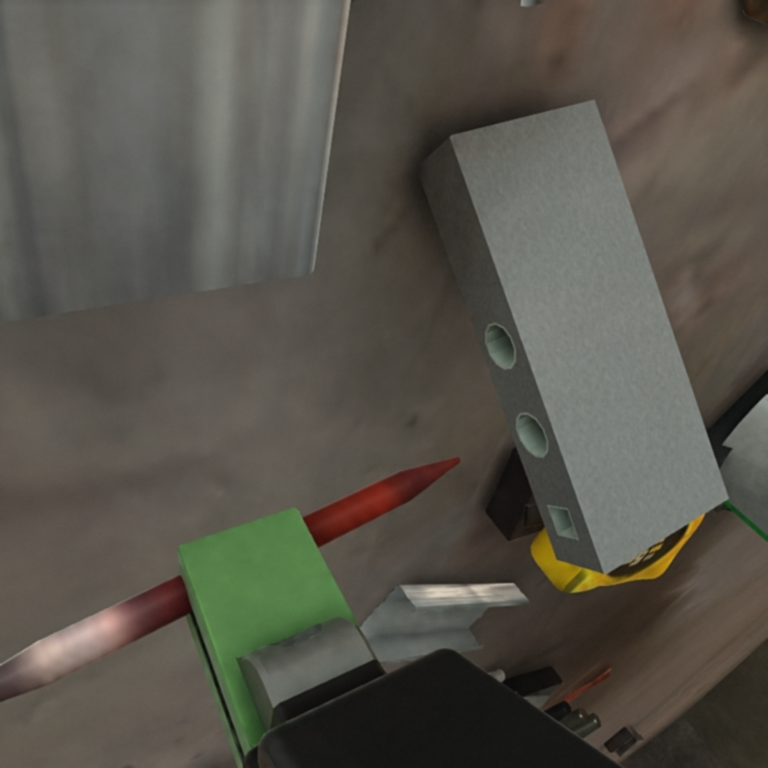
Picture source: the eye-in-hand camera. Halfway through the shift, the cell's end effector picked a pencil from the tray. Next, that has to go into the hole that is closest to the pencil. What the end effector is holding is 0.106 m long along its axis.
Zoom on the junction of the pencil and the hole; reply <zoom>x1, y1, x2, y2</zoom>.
<zoom>330, 290, 630, 590</zoom>
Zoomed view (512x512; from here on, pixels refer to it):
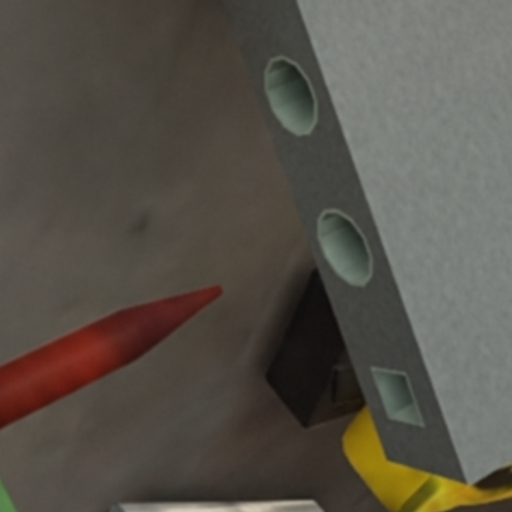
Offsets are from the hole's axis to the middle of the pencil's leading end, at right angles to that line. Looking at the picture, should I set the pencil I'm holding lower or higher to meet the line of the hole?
lower
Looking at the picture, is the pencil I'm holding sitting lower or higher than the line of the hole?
higher
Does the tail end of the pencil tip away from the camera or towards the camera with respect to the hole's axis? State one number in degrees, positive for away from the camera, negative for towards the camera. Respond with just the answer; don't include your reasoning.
-12
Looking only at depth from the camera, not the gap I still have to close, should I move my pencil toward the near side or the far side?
Toward the near side.
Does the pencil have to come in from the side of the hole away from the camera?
Yes
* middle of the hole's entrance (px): [344, 247]
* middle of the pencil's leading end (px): [221, 288]
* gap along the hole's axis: 20 mm
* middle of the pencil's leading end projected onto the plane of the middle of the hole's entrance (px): [329, 237]
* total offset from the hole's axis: 3 mm
